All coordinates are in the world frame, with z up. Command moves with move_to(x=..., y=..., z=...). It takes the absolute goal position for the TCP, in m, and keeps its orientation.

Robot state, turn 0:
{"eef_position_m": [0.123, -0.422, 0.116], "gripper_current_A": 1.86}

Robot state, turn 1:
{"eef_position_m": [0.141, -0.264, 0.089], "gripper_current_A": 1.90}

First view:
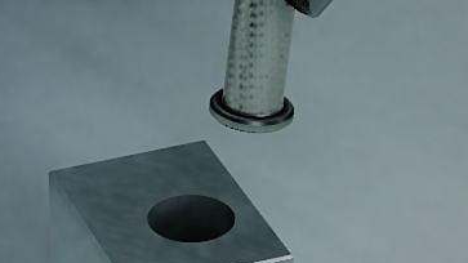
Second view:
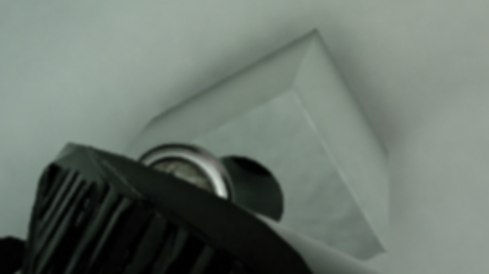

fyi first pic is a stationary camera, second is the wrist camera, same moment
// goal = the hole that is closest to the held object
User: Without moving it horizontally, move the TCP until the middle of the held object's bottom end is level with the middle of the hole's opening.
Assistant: move_to(x=0.141, y=-0.264, z=0.068)
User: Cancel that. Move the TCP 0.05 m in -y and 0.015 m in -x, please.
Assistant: move_to(x=0.126, y=-0.314, z=0.089)
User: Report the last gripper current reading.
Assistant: 1.90 A
